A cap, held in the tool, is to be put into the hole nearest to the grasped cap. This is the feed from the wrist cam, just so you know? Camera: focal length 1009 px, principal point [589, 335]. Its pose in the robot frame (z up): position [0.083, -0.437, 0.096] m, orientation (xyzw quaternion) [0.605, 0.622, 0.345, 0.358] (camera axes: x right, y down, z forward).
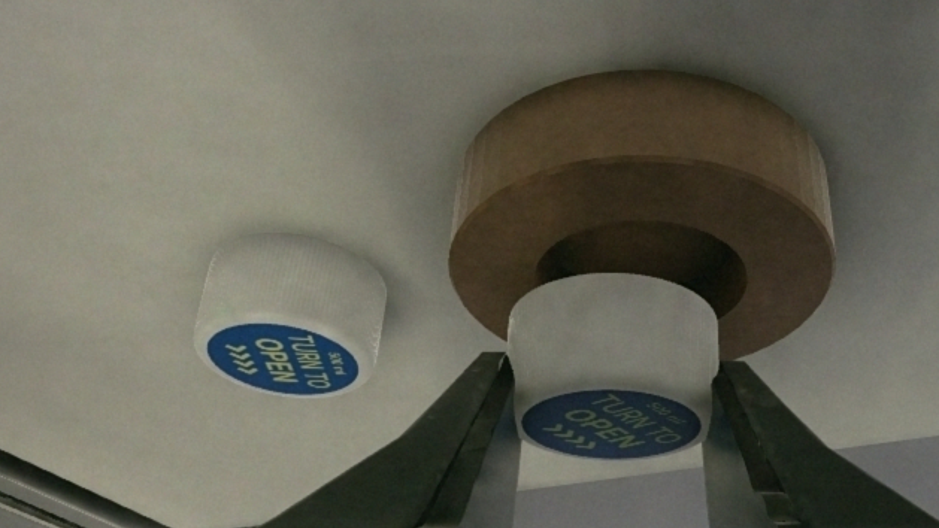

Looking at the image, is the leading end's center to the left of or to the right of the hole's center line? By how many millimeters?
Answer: left, 3.9 mm
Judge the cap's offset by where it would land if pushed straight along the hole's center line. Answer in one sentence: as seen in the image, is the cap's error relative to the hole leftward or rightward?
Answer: Its error is leftward.
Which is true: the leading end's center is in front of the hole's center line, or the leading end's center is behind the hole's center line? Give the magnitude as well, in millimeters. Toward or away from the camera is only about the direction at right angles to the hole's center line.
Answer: behind, 2.2 mm
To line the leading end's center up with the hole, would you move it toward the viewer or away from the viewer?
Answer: toward
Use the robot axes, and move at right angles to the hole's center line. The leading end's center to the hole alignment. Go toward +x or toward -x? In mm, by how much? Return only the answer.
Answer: -x, 2.3 mm
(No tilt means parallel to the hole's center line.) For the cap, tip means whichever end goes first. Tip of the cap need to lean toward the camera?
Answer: No
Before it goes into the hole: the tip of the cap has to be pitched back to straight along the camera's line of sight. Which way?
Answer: Away from the lens
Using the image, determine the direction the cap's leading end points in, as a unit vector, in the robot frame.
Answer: [-0.05, 0.00, -1.00]
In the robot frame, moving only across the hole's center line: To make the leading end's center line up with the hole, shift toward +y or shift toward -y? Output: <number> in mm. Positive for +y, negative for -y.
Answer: 3.8
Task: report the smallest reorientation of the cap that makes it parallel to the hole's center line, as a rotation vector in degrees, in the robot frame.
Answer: [0, -3, 0]
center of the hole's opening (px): [640, 284]
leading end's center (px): [612, 325]
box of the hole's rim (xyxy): [534, 220, 747, 337]
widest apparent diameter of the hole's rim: 213 px
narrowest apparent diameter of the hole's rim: 117 px
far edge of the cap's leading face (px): [613, 370]
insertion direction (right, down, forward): [0.03, -0.86, 0.51]
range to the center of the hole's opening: 14.8 cm
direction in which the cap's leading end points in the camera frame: [0.03, -0.89, 0.46]
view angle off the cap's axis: 62°
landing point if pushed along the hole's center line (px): [613, 292]
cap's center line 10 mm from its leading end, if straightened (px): [611, 386]
